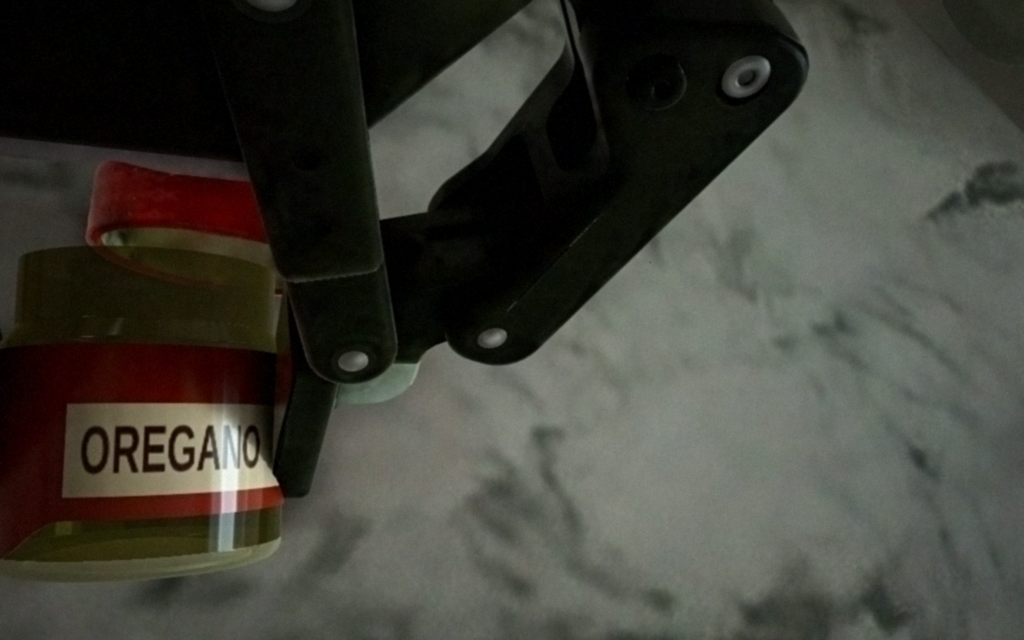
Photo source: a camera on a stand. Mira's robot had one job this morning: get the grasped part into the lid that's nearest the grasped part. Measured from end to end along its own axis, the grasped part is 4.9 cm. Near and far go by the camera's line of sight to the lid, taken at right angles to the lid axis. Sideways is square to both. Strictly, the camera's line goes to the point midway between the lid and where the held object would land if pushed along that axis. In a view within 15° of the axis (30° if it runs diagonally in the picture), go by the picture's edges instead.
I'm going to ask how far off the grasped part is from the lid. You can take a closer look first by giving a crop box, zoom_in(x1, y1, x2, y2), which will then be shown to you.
zoom_in(0, 30, 600, 630)
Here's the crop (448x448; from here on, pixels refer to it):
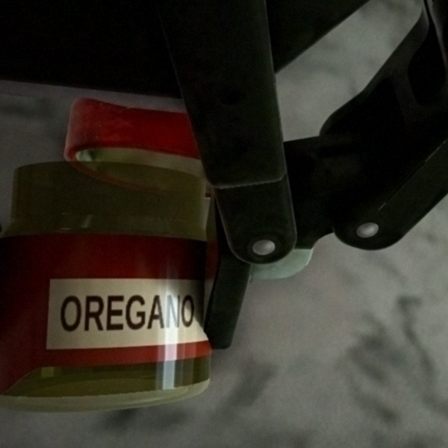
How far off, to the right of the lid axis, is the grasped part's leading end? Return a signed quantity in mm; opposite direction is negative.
-11
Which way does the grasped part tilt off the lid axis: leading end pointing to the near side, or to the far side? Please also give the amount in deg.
near side, 3 degrees
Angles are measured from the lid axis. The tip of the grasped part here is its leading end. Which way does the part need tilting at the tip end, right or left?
Right
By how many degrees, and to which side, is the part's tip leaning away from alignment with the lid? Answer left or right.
7 degrees, left
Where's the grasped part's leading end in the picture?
(114, 179)
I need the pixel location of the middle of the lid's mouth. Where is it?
(164, 175)
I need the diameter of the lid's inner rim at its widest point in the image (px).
182 px
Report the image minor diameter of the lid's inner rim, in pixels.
42 px
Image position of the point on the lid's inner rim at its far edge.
(158, 193)
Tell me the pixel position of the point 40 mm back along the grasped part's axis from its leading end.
(107, 357)
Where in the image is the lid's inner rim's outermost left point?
(70, 159)
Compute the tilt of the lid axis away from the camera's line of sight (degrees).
76 degrees
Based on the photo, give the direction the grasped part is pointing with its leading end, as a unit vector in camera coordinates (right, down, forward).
[-0.02, -0.99, 0.13]
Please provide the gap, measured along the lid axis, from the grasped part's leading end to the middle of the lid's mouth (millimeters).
3 mm
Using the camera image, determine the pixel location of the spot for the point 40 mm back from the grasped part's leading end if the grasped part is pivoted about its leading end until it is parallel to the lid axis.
(83, 358)
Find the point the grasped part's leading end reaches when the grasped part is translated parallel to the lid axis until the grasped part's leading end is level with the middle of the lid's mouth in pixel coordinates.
(116, 166)
